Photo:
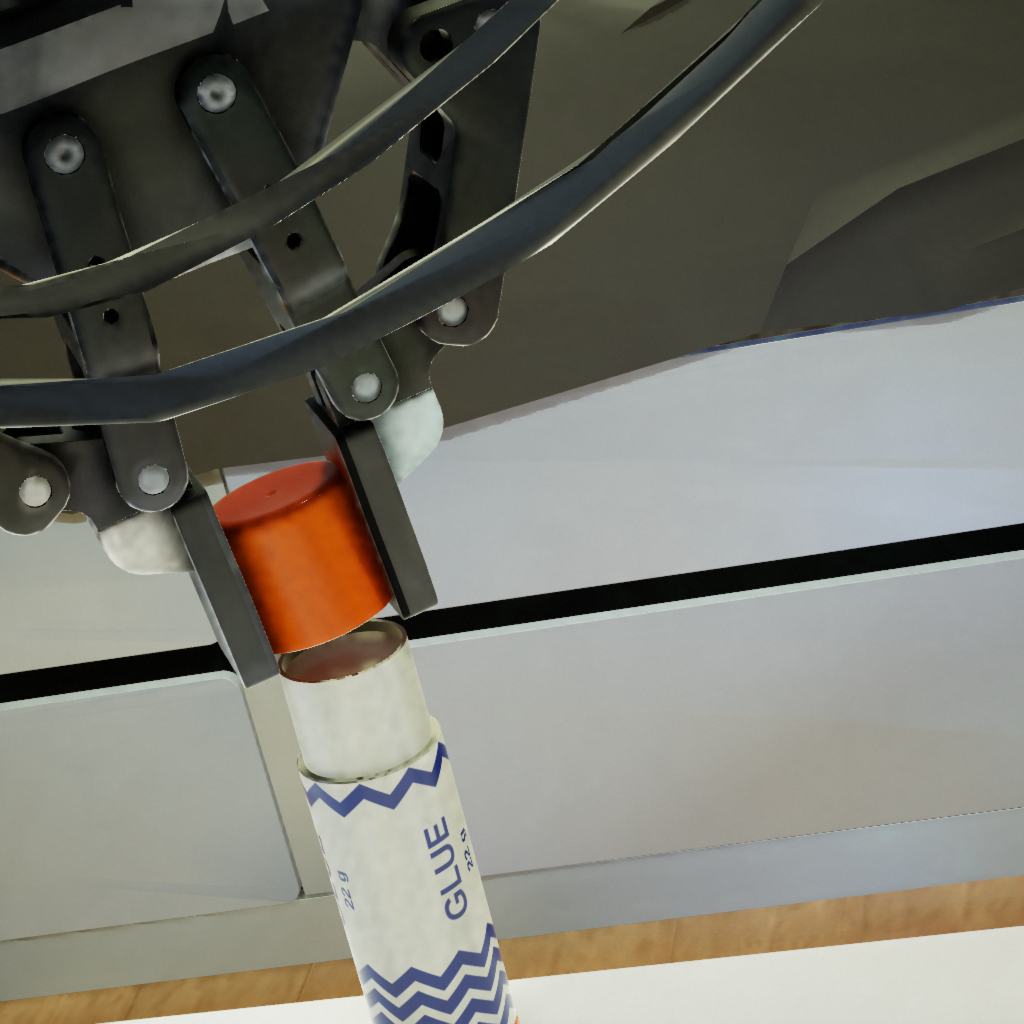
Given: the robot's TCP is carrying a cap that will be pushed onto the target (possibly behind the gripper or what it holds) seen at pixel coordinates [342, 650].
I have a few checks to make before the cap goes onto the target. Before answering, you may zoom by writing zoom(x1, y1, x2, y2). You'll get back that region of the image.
zoom(190, 430, 480, 720)
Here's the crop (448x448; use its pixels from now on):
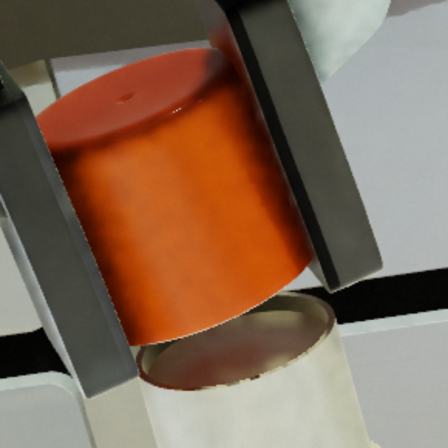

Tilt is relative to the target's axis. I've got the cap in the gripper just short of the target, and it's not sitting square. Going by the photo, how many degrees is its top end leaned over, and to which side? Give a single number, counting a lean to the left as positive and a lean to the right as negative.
7°

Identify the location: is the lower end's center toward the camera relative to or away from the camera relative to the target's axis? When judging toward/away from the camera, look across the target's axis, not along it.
Away

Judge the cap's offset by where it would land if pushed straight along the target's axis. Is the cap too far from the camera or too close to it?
Too far from the camera, by 2 mm.

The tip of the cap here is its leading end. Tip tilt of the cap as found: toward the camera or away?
As found, the tip is tilted 4° toward the camera.

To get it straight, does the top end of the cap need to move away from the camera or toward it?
Toward
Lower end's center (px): (205, 288)
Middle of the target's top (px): (234, 340)
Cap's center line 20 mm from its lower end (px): (140, 132)
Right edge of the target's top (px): (334, 312)
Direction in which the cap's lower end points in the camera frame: [0.34, 0.88, 0.32]
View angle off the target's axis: 66°
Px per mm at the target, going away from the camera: 3.6
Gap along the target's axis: 6 mm
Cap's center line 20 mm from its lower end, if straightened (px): (161, 130)
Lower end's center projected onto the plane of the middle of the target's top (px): (219, 337)
